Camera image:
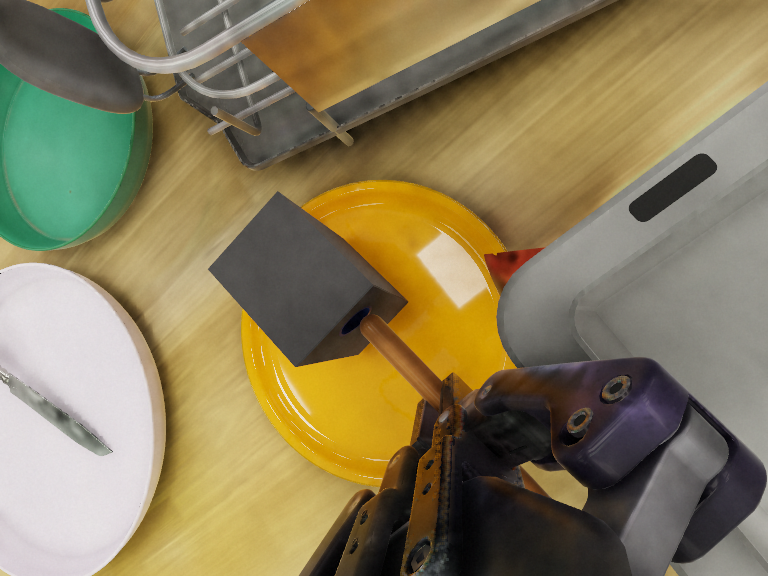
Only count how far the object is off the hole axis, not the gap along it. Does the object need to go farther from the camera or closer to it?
Farther from the camera, by 5 mm.

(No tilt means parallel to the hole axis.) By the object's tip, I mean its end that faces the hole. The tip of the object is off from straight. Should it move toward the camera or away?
away

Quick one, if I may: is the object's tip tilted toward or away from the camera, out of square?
Toward

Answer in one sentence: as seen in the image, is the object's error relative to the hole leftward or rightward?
Its error is rightward.

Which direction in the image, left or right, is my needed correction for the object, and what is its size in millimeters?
Left, 3 mm
